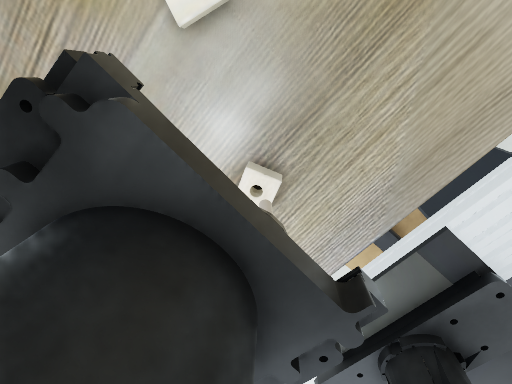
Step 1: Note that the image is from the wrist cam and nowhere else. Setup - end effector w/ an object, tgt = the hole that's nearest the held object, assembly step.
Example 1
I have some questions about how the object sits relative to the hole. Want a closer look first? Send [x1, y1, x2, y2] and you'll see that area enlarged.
[220, 160, 320, 260]
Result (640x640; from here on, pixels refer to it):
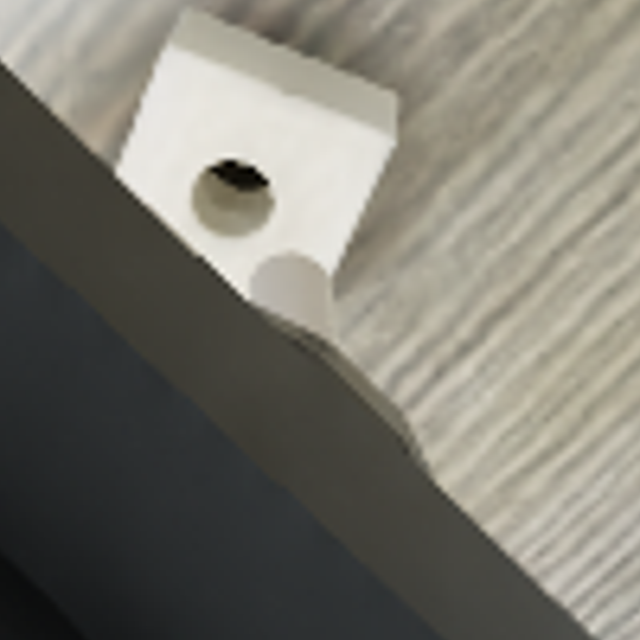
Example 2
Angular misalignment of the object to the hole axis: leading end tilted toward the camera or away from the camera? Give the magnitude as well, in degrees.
Hard to tell from this view: somewhere between 6° toward and 26° away. I'd look again from closer, or from another side.
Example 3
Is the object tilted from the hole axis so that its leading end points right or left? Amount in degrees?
Hard to tell from this view: somewhere between 27° left and 3° right. I'd look again from closer, or from another side.
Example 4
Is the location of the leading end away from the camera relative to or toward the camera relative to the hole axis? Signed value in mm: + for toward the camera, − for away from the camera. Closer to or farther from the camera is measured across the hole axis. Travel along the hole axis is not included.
3
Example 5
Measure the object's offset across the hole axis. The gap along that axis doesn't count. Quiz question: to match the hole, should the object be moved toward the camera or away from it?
Away from it
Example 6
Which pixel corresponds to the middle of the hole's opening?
x=231, y=200
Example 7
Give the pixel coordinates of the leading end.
x=289, y=286
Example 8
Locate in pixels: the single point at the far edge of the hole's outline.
x=222, y=237
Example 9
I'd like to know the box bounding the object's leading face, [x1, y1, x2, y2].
[247, 249, 331, 323]
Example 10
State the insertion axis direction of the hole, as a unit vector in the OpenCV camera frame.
[0.12, -0.39, 0.91]
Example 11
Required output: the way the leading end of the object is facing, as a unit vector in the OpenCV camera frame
[0.01, -0.44, 0.90]
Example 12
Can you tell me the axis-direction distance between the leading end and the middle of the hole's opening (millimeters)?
24 mm
